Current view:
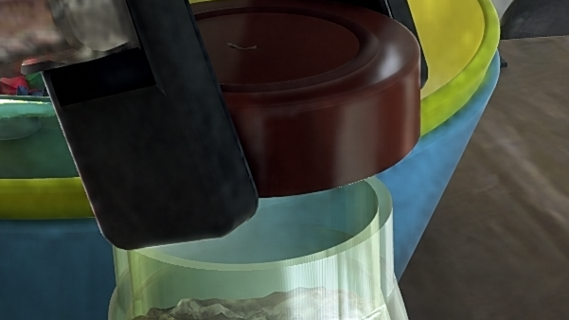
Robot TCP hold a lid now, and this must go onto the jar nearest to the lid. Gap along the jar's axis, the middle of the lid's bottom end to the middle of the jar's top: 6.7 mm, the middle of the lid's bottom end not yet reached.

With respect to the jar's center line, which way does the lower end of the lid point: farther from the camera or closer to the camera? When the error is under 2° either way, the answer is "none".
none
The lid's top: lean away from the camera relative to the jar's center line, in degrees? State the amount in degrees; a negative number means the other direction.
0
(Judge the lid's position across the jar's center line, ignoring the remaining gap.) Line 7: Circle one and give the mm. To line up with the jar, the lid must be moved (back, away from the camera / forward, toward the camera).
Forward, toward the camera, 10.2 mm
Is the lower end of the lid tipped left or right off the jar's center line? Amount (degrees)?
0°
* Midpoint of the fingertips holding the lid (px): (288, 176)
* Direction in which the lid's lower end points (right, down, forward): [0.02, 0.89, 0.46]
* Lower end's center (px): (259, 131)
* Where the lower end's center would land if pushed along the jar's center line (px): (261, 175)
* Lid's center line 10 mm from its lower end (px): (255, 64)
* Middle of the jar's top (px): (251, 206)
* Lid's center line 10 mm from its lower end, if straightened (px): (255, 63)
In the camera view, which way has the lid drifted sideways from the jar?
To the right
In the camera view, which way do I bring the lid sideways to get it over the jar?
To the left
